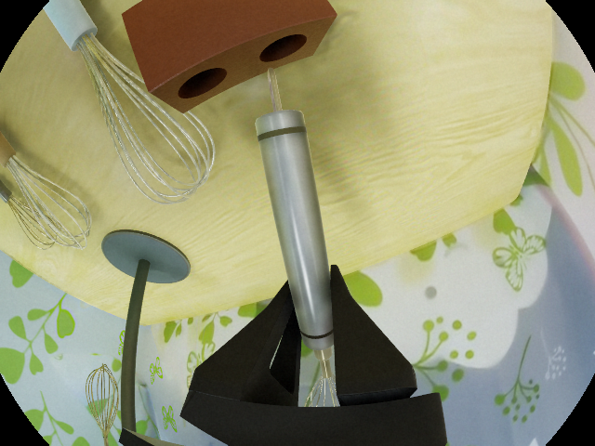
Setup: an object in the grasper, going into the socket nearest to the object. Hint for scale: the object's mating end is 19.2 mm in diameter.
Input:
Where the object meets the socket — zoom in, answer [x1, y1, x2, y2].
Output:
[180, 0, 450, 270]
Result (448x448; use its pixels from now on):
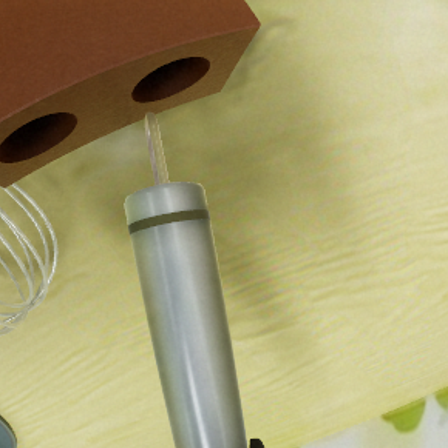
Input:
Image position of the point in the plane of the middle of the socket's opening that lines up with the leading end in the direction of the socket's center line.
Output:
(140, 98)
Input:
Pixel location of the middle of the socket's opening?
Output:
(171, 80)
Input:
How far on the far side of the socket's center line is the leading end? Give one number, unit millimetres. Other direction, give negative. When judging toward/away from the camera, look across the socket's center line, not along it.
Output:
2
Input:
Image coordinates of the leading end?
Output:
(148, 113)
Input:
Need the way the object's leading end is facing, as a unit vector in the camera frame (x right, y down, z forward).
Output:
[-0.18, -0.95, -0.27]
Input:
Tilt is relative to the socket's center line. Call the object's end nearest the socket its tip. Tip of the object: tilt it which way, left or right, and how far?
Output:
15° to the left
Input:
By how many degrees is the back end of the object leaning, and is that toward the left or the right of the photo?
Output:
15°, toward the left.
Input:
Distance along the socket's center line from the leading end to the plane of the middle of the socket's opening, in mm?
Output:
5 mm
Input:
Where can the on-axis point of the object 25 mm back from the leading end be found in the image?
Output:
(166, 208)
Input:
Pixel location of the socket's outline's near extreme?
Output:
(164, 64)
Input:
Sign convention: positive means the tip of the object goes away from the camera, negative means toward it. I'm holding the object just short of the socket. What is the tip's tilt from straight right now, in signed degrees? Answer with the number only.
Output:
5
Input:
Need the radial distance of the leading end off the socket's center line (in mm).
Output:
9
